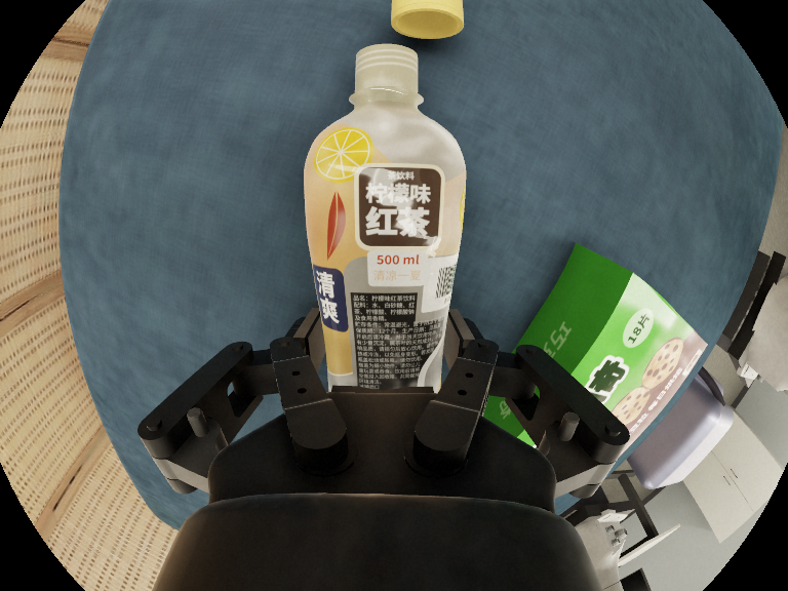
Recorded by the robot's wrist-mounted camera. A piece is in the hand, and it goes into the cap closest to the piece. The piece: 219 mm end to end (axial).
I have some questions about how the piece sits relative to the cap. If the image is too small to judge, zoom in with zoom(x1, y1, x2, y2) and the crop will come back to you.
zoom(180, 0, 520, 340)
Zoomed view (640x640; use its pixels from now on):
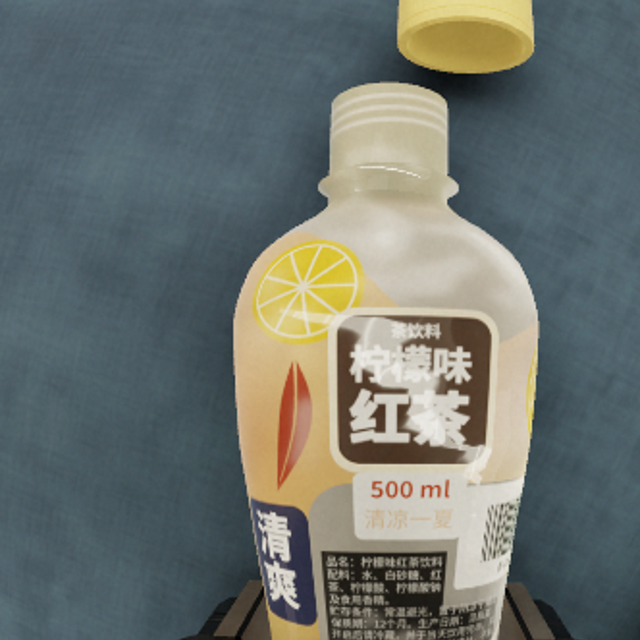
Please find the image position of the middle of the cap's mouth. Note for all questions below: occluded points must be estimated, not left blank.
(465,47)
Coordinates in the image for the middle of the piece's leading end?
(389,107)
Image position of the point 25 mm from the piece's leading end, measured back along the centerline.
(387,205)
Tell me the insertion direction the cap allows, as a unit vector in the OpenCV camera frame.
[0.01, -0.92, -0.40]
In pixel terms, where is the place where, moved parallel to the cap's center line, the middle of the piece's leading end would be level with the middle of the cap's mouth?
(390,48)
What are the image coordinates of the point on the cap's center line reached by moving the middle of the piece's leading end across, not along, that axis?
(466,107)
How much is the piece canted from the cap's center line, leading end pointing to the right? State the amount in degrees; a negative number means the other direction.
0
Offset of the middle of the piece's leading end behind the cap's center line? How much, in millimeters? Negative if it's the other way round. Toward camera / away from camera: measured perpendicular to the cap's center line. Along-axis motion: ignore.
1.1
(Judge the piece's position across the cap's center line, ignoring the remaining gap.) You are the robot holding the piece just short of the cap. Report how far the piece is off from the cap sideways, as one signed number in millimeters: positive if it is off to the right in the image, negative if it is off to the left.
-17.0 mm
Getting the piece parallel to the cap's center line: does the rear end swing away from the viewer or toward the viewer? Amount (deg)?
4° away
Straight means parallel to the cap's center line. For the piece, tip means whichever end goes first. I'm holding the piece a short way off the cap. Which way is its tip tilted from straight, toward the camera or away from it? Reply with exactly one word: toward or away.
away
